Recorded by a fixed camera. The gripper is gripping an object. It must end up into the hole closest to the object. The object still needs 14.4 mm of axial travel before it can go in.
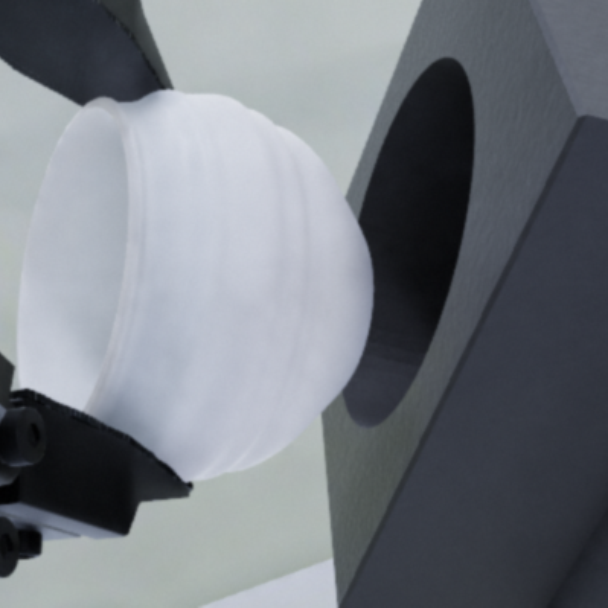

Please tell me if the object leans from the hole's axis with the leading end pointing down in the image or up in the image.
up
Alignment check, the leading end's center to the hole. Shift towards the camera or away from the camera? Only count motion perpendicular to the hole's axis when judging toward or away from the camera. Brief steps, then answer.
Leading end at (326, 309), hole at (399, 242)
Gap along the axis ≈ 14.4 mm
Pushed straight in, it lands at (409, 327)
Its miss has a component of 28.4 px towards the camera
Scale that way ≈ 1.66 px/mm
Offset = 28.4 / 1.66 = 17.1 mm
=> away
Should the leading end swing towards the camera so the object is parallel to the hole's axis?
yes
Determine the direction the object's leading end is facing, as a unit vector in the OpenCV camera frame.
[0.91, 0.15, 0.39]
